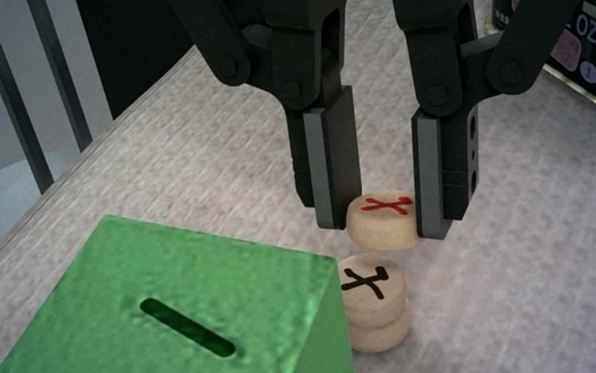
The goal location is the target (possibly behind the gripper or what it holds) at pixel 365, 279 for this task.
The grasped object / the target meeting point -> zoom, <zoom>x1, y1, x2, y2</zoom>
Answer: <zoom>290, 133, 530, 373</zoom>
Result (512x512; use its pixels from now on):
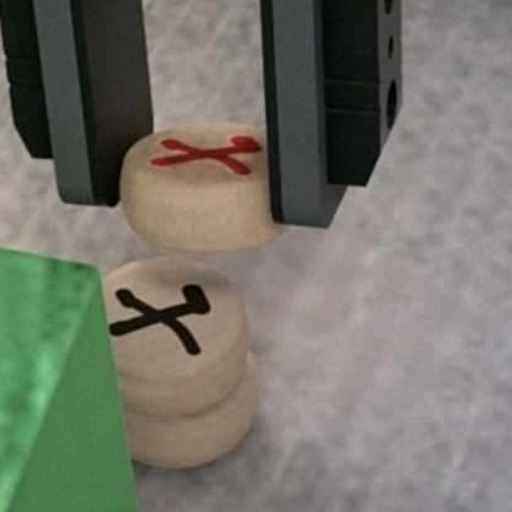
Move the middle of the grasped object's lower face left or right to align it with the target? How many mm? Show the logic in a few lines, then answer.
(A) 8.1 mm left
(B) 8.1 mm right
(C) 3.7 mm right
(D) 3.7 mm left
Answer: Bottom at (212, 219), target at (161, 312)
Gap along the axis ≈ 16.1 mm
Pushed straight on, it lands at (217, 299)
Its miss has a component of 56.7 px right
Scale that way ≈ 7.03 px/mm
Offset = 56.7 / 7.03 = 8.1 mm
Answer: A
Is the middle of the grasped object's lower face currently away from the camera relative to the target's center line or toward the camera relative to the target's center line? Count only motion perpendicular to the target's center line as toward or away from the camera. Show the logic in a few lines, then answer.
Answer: Bottom at (212, 219), target at (161, 312)
Gap along the axis ≈ 16.1 mm
Pushed straight on, it lands at (217, 299)
Its miss has a component of 8.4 px away from the camera
Scale that way ≈ 5.21 px/mm
Offset = 8.4 / 5.21 = 1.6 mm
Answer: Away
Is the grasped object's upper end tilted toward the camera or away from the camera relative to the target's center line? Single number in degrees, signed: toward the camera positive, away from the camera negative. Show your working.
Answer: Bottom at (212, 219)
10 mm back along its center line: (209, 152)
If it were straight, that would be at (208, 166)
The difference has a component of 17.8 px away from the camera
At about 5.1 px/mm, that's 17.8 / 5.1 = 3.5 mm
Its upper end leans asin(3.5 / 10) = 20° that way, so its bottom points toward the camera
Answer: -20
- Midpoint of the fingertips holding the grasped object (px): (206, 140)
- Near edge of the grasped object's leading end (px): (217, 257)
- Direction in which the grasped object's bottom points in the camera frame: [0.08, 0.93, 0.36]
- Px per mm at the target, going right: 7.0
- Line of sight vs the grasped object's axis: 65°
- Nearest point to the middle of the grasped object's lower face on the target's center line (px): (154, 232)
